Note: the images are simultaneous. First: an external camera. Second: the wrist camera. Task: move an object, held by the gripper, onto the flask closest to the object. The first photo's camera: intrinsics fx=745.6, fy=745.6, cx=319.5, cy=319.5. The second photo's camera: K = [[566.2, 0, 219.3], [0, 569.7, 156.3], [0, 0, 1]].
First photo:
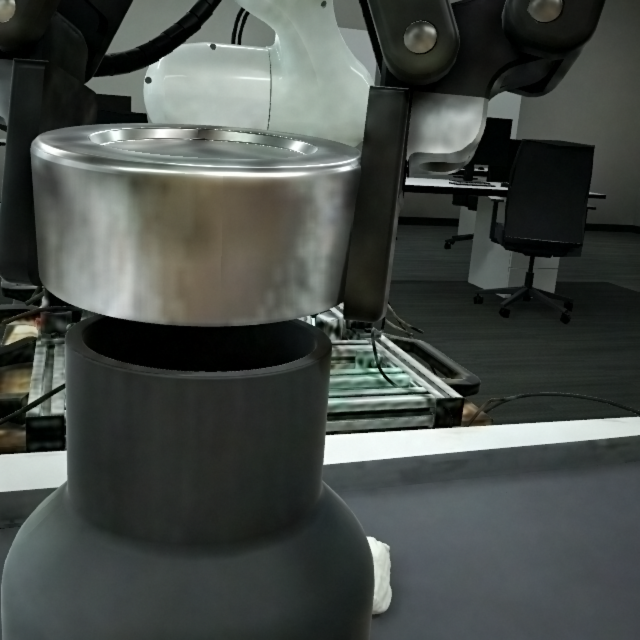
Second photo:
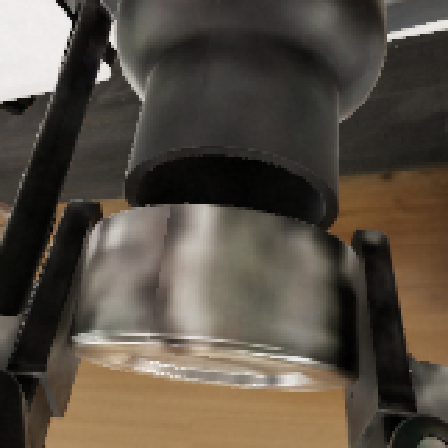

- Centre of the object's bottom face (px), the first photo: [204, 273]
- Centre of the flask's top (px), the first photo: [202, 334]
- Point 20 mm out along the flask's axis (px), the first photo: [205, 226]
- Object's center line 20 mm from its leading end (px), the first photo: [206, 161]
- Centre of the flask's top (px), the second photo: [229, 207]
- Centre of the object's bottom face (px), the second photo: [223, 254]
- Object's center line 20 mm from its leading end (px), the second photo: [213, 353]
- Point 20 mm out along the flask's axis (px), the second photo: [219, 294]
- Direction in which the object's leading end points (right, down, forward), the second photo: [0.10, -0.89, 0.45]
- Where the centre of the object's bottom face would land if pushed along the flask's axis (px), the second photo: [229, 206]
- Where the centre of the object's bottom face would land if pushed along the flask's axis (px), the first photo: [202, 333]
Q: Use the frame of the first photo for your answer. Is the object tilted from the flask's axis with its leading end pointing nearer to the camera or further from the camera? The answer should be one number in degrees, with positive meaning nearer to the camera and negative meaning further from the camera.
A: -5.5
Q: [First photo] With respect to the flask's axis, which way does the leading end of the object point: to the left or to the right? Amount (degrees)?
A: Right, 1.0°
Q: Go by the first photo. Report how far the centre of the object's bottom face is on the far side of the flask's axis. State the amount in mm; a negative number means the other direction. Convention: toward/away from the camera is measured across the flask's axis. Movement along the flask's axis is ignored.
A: 0.3
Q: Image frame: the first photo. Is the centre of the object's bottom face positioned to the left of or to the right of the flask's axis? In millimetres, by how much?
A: 0.0 mm
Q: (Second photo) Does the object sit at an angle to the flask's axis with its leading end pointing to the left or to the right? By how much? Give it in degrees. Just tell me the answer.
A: Left, 0.6°
